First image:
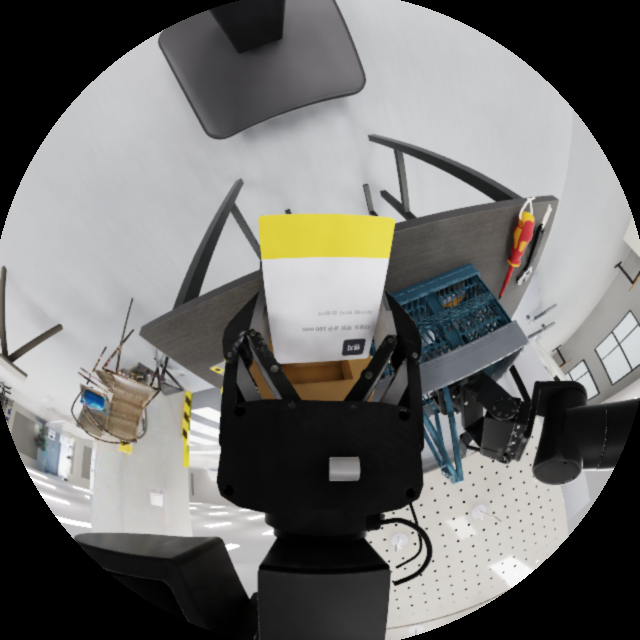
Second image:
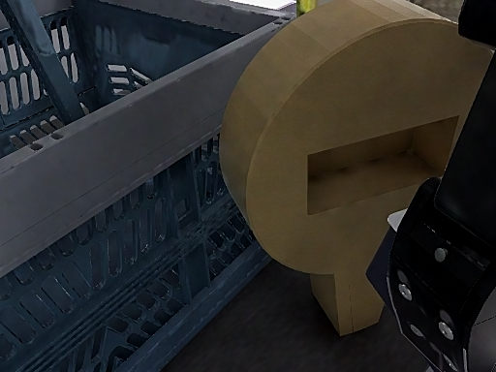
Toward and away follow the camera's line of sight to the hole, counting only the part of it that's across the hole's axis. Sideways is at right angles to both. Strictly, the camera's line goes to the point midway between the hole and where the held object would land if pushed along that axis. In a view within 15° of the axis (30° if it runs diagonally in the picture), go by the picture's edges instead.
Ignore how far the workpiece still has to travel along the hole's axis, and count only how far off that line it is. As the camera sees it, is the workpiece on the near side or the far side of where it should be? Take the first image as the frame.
the near side

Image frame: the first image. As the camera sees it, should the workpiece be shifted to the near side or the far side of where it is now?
the far side

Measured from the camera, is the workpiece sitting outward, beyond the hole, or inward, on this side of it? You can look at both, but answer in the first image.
Inward

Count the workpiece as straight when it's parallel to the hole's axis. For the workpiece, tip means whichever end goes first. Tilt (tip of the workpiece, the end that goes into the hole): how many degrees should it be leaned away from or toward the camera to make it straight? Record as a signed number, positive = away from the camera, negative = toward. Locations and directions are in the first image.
10.1°

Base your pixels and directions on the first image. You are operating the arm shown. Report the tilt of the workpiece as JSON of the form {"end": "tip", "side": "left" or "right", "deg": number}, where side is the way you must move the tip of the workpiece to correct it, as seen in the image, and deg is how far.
{"end": "tip", "side": "left", "deg": 8.5}

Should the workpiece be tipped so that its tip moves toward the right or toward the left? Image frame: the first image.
Its tip should move toward the left.

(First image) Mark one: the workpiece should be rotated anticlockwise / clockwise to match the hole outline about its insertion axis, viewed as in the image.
anticlockwise

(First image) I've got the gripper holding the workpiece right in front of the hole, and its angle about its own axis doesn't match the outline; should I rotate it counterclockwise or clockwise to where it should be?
Rotate it 4.5° counterclockwise.
